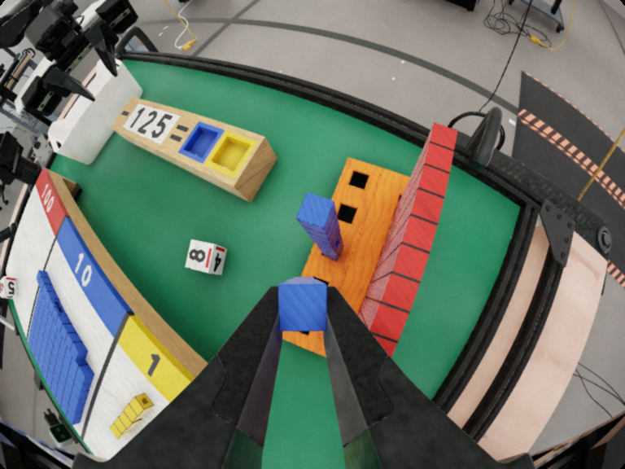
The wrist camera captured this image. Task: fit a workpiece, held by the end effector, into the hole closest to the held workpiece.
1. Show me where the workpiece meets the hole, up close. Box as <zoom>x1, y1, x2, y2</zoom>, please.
<zoom>270, 240, 370, 340</zoom>
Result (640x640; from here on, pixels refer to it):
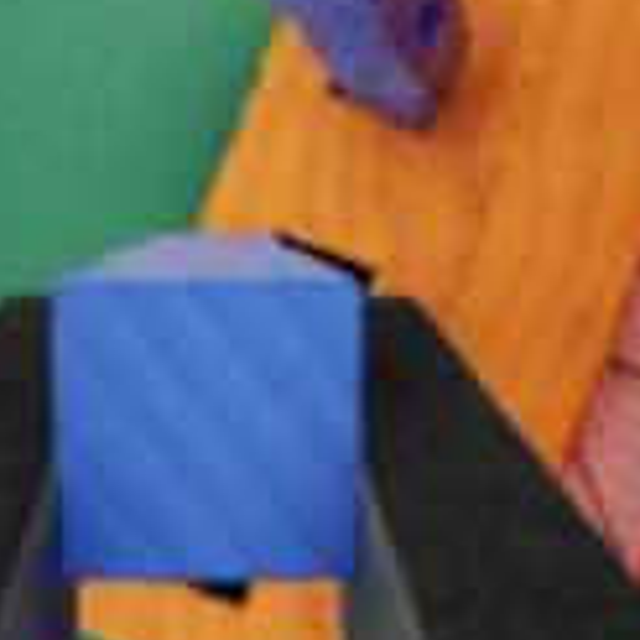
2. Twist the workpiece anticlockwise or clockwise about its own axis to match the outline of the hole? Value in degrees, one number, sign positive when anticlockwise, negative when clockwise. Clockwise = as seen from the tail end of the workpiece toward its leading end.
-22
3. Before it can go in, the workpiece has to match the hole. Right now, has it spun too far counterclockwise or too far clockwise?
counterclockwise
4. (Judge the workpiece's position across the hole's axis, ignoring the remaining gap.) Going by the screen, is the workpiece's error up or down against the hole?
The error is up on the screen.
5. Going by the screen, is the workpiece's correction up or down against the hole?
The correction is down on the screen.
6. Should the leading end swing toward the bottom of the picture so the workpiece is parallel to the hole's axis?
Yes
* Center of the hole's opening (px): [305, 302]
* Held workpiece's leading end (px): [212, 288]
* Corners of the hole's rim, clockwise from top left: [272, 226], [381, 268], [338, 378], [229, 335]
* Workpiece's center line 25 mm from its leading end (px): [212, 299]
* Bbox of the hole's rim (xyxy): [229, 226, 381, 378]
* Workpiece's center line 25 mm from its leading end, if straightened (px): [172, 282]
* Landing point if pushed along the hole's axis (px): [241, 292]
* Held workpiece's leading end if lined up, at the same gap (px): [282, 298]
